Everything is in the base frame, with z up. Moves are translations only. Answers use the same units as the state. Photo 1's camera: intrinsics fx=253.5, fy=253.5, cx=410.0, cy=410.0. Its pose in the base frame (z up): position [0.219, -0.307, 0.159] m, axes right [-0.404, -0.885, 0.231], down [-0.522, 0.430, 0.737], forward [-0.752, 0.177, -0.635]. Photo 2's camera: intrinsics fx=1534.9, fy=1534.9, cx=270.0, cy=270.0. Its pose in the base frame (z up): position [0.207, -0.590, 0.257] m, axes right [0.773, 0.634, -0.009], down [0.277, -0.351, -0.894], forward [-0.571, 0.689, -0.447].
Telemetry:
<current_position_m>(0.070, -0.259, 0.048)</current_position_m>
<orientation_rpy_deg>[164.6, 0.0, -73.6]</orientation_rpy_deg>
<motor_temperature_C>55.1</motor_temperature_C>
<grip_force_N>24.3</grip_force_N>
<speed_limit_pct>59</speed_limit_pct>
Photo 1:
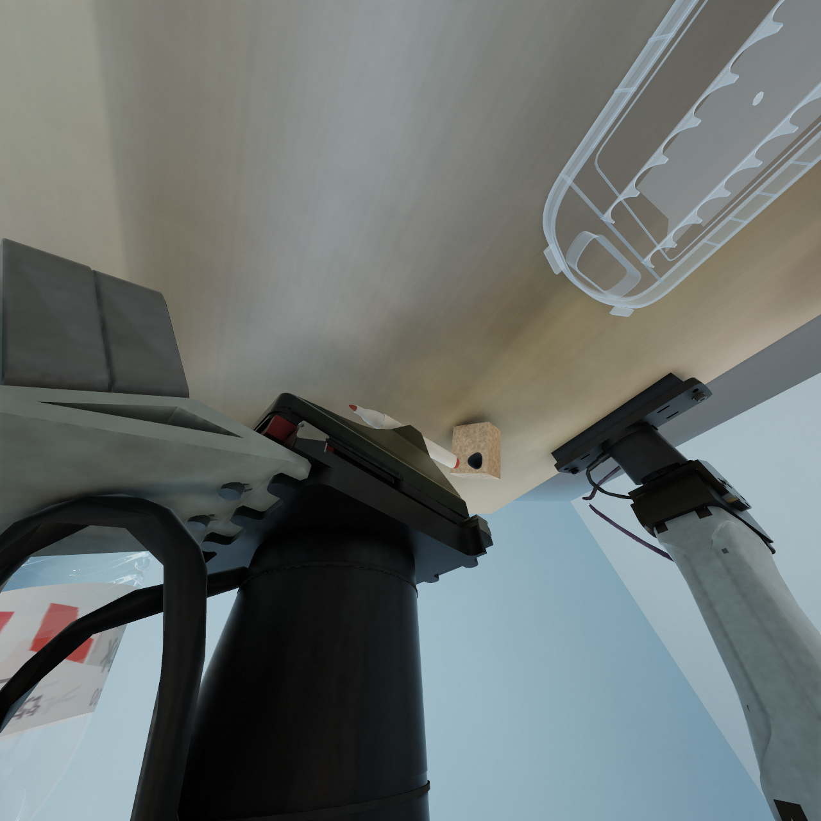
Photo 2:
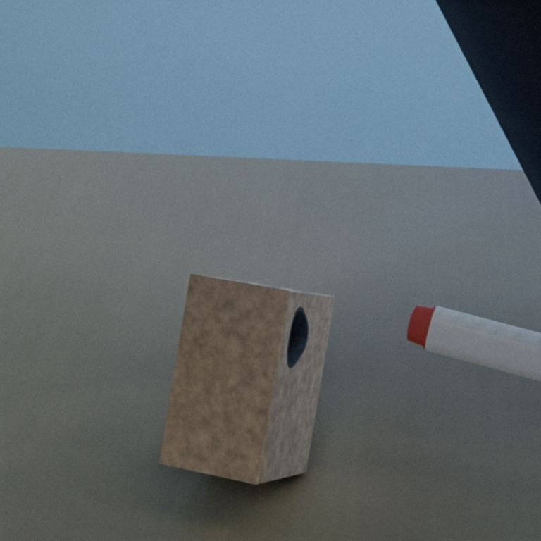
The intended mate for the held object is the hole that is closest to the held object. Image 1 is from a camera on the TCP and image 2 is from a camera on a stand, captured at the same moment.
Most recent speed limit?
59%

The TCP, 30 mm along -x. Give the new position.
(0.040, -0.259, 0.048)
